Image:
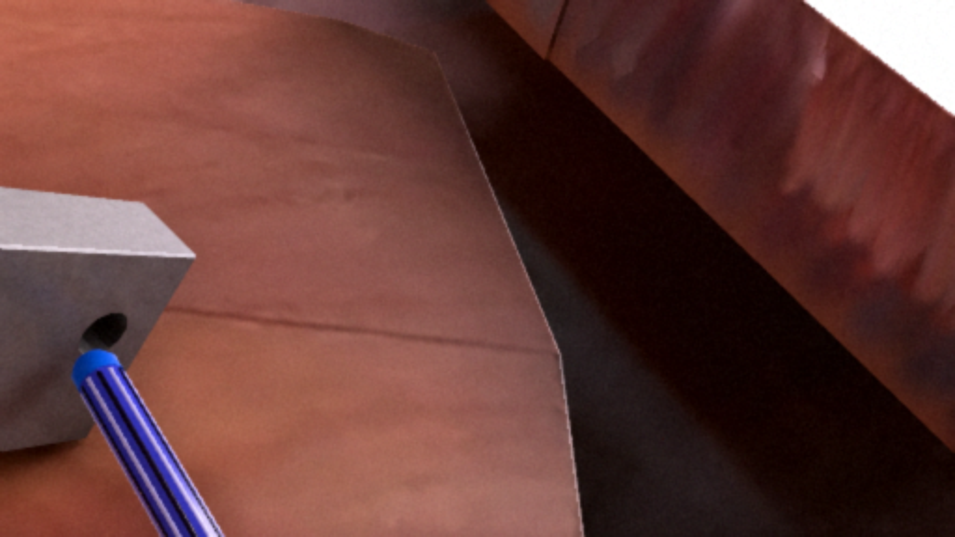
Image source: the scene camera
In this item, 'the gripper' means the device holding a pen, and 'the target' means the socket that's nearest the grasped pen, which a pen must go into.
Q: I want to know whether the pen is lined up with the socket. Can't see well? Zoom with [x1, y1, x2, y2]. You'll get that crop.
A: [0, 240, 290, 530]
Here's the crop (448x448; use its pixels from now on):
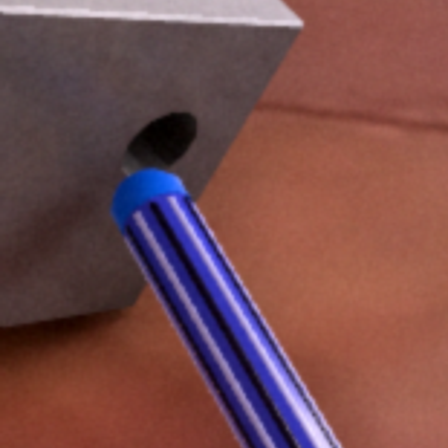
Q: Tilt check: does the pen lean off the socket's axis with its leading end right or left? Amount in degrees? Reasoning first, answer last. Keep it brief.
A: Leading end at (140, 187)
20 mm back along its center line: (232, 346)
If it were straight, that would be at (267, 330)
The difference has a component of 36.2 px left
At about 11.96 px/mm, that's 36.2 / 11.96 = 3.0 mm
Its back end leans asin(3.0 / 20) = 9° that way, so its leading end points right
Final answer: 9° right
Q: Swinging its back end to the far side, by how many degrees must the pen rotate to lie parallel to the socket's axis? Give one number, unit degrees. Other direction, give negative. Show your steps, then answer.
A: If it were straight, the pen would be seen about 58° from end-on
It's seen about 53° from end-on
Its back end leans 58 - 53 = 5° to the near side, so its leading end points to the far side
Final answer: 5
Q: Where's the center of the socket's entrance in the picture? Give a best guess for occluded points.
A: (160, 144)
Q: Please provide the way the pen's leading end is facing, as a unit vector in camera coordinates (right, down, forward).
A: [-0.59, -0.65, 0.48]
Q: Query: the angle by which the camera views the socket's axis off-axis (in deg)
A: 57
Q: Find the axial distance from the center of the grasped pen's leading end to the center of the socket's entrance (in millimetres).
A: 3.5
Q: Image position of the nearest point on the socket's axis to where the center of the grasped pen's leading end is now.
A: (181, 167)
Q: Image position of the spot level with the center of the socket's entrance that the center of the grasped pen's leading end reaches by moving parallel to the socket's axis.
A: (119, 164)
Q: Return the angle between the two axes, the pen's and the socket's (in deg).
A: 10
